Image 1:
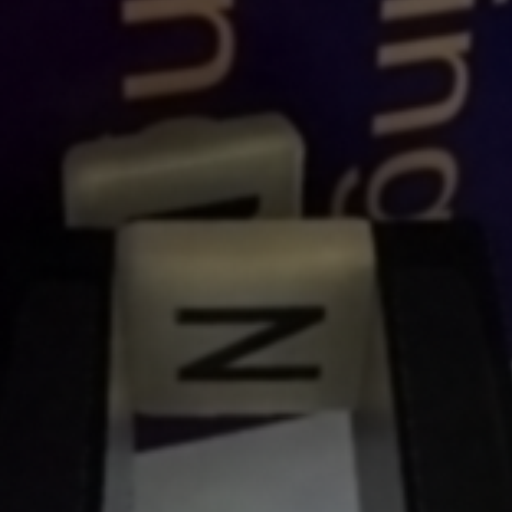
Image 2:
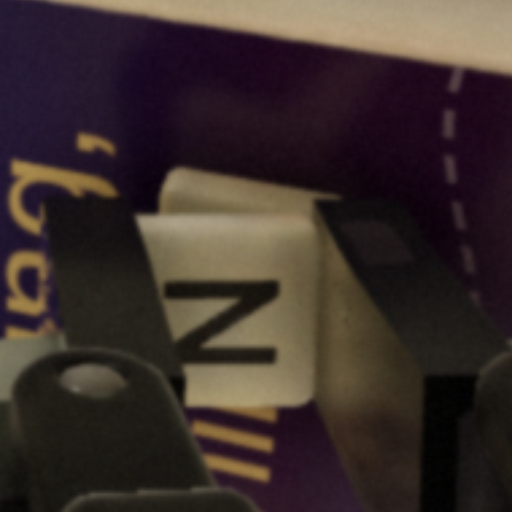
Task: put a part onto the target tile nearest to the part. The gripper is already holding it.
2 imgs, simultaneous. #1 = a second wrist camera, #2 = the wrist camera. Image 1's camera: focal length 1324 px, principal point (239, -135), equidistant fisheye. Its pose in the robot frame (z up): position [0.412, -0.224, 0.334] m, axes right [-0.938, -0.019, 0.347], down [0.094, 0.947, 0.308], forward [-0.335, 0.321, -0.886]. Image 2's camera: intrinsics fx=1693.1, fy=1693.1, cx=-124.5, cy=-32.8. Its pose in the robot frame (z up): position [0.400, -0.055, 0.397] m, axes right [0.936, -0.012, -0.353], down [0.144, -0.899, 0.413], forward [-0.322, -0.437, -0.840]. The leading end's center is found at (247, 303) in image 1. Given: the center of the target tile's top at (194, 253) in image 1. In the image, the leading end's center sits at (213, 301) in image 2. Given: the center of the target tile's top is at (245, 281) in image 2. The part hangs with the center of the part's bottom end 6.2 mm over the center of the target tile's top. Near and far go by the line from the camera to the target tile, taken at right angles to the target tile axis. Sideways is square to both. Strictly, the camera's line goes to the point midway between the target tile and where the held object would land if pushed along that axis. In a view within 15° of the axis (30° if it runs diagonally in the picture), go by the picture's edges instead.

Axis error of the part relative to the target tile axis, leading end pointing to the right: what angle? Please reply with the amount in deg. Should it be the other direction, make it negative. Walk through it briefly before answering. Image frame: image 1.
Leading end at (247, 303)
10 mm back along its center line: (250, 404)
If it were straight, that would be at (296, 381)
The difference has a component of 50.7 px to the left
At about 13.74 px/mm, that's 50.7 / 13.74 = 3.7 mm
Its rear end leans asin(3.7 / 10) = 22° that way, so its leading end points to the right
Final answer: 22

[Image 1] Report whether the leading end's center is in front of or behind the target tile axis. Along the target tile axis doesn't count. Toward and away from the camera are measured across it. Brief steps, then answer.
Image 1: leading end at (247, 303), target tile at (194, 253)
Image 2: leading end at (213, 301), target tile at (245, 281)
Let g be the gap along the axis, d the offset away from image 1's camera, and s the offset to the right in image 1
s ≈ 1.5 mm
In image 1 it looks 5.5 mm out along the axis: 0.64 g + 0.77 d - 0.01 s = 5.5
In image 2 it looks 3.0 mm out along the axis: 0.59 g - 0.67 d + 0.45 s = 3.0
Solving: g = 6.2 mm, d = 2.0 mm
Final answer: behind

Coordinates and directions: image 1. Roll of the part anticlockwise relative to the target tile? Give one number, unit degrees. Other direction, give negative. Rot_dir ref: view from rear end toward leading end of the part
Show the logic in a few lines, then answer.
Across its leading end, its midline runs from (124, 303) to (369, 300)
Matched to the target tile, that would run from (123, 299) to (369, 304)
So it's rolled about 3° anticlockwise
Final answer: 3

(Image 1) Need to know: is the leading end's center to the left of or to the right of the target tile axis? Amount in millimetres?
1.5 mm right

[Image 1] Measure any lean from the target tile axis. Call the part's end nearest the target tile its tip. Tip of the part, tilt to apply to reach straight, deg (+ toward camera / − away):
-2°

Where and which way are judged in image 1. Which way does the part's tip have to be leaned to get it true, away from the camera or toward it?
Away

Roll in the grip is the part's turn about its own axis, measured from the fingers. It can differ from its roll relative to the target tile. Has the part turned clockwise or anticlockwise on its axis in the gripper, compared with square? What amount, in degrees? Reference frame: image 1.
1° anticlockwise
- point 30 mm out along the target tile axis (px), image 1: (346, 503)
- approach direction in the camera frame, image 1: [-0.35, -0.31, 0.89]
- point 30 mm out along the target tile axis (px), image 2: (187, 474)
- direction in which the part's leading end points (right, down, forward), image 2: [0.03, -0.26, 0.97]
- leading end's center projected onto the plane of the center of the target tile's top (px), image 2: (224, 266)
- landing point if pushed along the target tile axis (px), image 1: (220, 260)

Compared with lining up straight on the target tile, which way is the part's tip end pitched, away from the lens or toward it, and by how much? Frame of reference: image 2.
Away from the lens, 14°

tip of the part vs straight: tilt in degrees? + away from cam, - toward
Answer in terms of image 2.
+14°
